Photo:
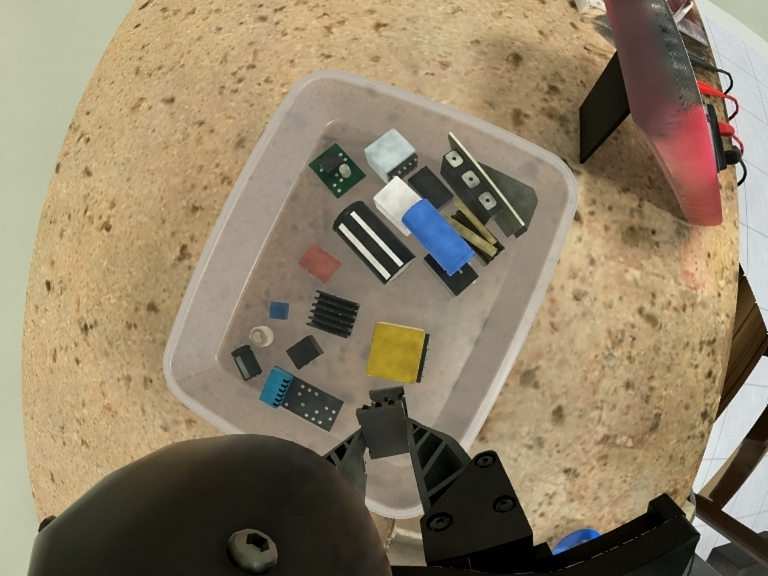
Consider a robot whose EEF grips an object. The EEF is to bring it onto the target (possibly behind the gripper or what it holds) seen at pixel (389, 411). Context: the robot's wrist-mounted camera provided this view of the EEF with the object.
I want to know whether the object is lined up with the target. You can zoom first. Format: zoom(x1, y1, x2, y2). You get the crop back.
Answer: zoom(290, 320, 450, 480)
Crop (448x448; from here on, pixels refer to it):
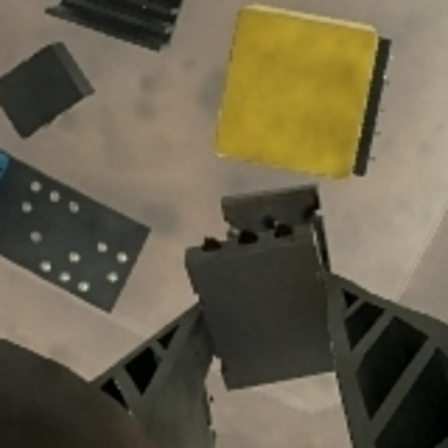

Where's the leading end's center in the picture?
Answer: [268, 301]

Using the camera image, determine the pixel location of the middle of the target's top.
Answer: [278, 255]

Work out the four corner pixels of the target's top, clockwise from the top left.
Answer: [219, 200], [317, 186], [337, 308], [240, 320]

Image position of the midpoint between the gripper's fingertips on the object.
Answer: [267, 298]

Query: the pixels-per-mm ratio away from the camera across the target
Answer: 4.7

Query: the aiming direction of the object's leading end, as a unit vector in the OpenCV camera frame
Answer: [0.00, -0.21, 0.98]

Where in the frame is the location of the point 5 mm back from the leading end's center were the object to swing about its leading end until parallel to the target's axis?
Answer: [265, 312]

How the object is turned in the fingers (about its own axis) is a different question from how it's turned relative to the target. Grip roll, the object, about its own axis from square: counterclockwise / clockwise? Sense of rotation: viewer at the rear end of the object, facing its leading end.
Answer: clockwise

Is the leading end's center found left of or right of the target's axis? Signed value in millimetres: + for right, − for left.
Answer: 0

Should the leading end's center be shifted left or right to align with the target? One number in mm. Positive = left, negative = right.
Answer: 0

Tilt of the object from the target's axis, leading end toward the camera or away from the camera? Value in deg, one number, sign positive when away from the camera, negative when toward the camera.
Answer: -14

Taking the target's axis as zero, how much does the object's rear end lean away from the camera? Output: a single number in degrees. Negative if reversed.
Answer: 14

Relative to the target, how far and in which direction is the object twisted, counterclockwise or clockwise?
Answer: It's twisted 4° counterclockwise.

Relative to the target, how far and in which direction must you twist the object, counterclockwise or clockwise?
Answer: Twist it 4° clockwise.

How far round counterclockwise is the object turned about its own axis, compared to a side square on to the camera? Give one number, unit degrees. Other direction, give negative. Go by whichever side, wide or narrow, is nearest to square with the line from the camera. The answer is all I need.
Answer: 13

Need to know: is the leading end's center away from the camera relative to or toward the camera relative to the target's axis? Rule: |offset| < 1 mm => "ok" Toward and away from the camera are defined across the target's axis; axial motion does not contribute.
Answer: toward

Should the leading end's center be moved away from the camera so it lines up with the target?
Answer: yes
